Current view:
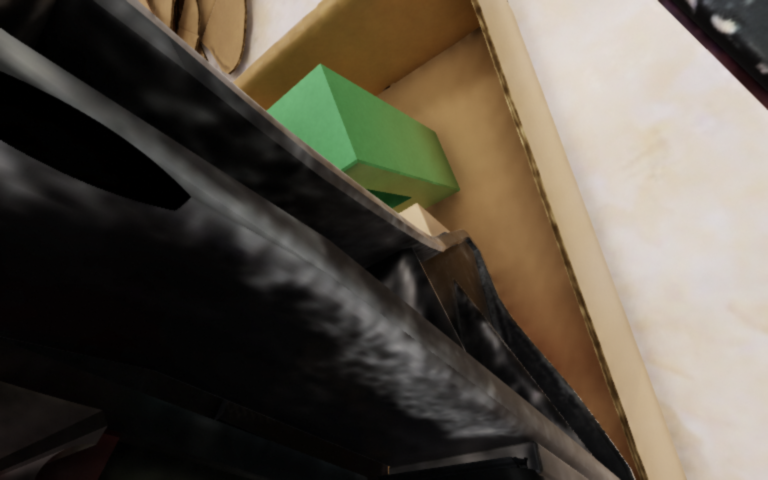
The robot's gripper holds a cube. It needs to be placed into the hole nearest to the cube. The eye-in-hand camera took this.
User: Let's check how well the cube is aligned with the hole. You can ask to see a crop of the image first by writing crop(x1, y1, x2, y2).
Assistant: crop(270, 80, 580, 390)
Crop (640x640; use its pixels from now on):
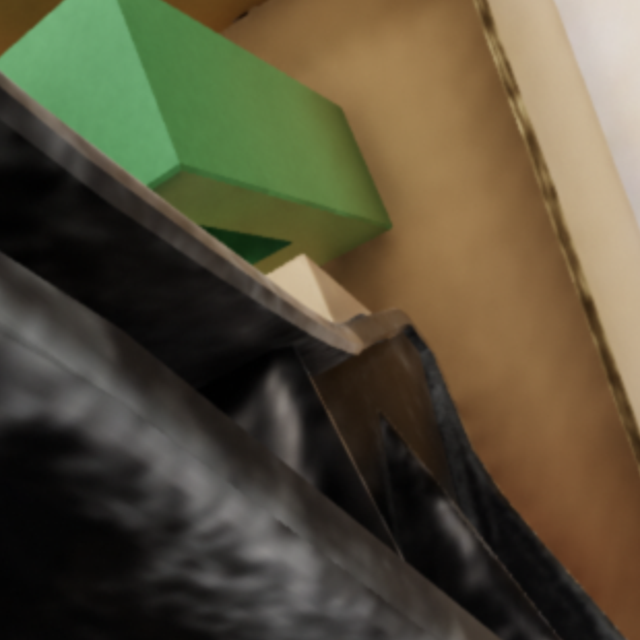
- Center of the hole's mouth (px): [170, 278]
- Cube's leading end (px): [268, 328]
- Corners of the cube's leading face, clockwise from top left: [149, 343], [303, 250], [375, 314], [242, 388]
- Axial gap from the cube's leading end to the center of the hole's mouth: 16.0 mm
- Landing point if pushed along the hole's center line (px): [236, 246]

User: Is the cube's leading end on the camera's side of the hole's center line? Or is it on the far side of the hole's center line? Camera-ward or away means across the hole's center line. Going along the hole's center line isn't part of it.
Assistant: Camera's side

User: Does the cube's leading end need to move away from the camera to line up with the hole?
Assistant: Yes

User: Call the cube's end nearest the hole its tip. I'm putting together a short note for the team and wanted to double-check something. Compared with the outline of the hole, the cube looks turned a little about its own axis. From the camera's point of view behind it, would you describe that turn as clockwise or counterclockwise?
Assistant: Clockwise

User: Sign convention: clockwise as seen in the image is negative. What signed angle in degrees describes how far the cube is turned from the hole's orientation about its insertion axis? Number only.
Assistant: -7.0

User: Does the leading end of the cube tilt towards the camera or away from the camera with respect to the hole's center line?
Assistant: Away

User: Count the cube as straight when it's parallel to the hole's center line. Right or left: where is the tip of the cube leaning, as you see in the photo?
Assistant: right

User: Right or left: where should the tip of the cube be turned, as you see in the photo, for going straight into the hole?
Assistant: left

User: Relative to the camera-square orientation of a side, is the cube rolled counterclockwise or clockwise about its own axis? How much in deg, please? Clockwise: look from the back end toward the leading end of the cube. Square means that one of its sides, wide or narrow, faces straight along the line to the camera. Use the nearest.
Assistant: Counterclockwise, 19.7 deg

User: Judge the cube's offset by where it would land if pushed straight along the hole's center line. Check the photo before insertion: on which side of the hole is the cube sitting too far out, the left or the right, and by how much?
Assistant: The right, 13.3 mm

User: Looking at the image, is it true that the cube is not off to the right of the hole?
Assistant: No
